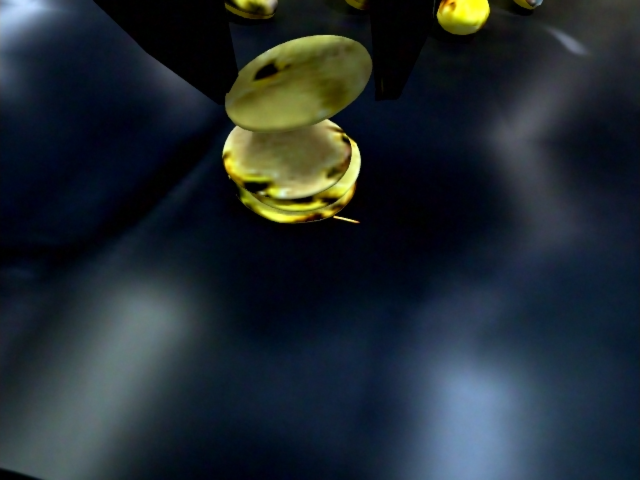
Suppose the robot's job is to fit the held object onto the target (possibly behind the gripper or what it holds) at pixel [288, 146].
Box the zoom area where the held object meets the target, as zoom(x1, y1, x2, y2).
zoom(140, 0, 410, 270)
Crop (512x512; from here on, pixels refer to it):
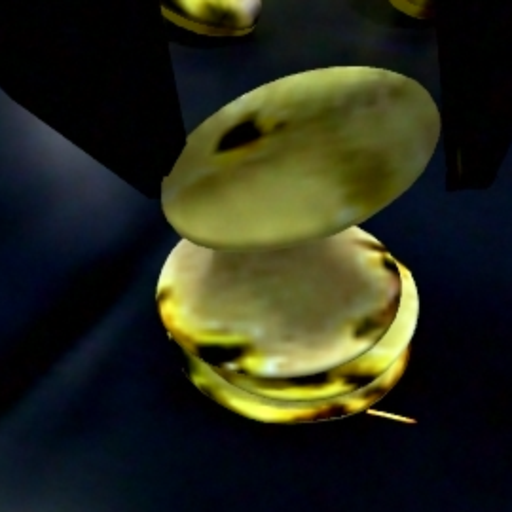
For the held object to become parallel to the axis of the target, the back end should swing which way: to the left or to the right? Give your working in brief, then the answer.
Leading end at [299, 167]
10 mm back along its center line: [271, 76]
If it were straight, that would be at [299, 75]
The difference has a component of 28.2 px to the left
At about 9.79 px/mm, that's 28.2 / 9.79 = 2.9 mm
Its back end leans asin(2.9 / 10) = 17° that way, so its leading end points to the right
Final answer: right
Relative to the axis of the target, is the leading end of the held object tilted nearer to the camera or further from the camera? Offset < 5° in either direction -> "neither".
neither
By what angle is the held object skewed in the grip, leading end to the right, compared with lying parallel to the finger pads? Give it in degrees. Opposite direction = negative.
6
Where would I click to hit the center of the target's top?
[281, 278]
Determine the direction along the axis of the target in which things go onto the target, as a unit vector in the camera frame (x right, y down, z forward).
[-0.05, 0.53, 0.85]
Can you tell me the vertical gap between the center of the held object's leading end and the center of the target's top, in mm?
15.7 mm
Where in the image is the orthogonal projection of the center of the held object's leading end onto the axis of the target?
[277, 172]
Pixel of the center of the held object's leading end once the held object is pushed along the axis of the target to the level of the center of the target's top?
[300, 273]
